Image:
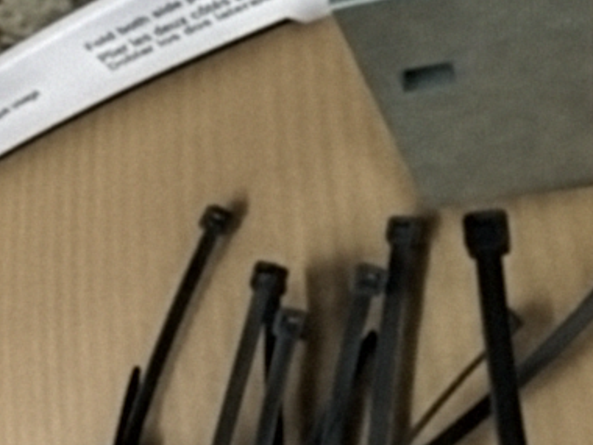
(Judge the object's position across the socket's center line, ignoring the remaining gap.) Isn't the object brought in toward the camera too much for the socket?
Yes
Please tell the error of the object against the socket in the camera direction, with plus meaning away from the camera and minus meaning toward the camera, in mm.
-1.0 mm
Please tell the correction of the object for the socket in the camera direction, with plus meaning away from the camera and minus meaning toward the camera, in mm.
+1.0 mm
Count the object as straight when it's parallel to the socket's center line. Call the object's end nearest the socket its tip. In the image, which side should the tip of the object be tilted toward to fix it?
Right
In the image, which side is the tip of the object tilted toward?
Left
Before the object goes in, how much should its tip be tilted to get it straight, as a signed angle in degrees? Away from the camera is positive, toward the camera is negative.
-2°
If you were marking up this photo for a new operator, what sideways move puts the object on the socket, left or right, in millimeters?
Left, 7.3 mm
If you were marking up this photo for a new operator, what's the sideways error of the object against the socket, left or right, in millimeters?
Right, 7.3 mm
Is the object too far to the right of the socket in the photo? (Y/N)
Y
